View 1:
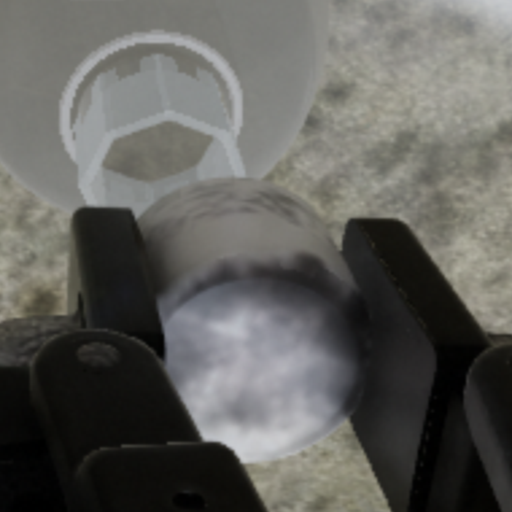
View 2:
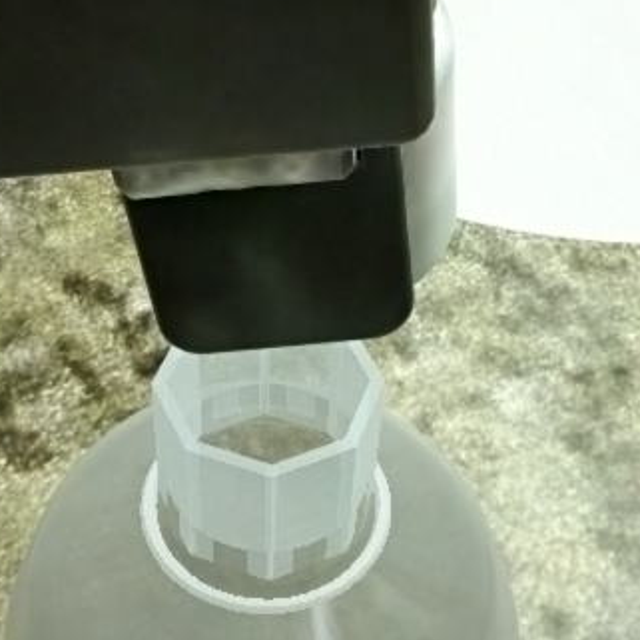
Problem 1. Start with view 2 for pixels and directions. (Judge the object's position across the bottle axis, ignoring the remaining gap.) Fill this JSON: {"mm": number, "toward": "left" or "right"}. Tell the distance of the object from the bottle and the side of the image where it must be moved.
{"mm": 3, "toward": "left"}
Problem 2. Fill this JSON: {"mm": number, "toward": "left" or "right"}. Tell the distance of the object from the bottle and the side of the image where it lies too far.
{"mm": 3, "toward": "right"}
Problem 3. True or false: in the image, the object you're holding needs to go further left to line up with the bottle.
True
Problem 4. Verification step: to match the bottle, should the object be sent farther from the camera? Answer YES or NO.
NO
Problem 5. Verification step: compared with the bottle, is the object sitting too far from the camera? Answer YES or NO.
YES
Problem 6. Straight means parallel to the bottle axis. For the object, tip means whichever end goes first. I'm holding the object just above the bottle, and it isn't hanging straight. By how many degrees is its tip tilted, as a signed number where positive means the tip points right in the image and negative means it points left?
5.8°
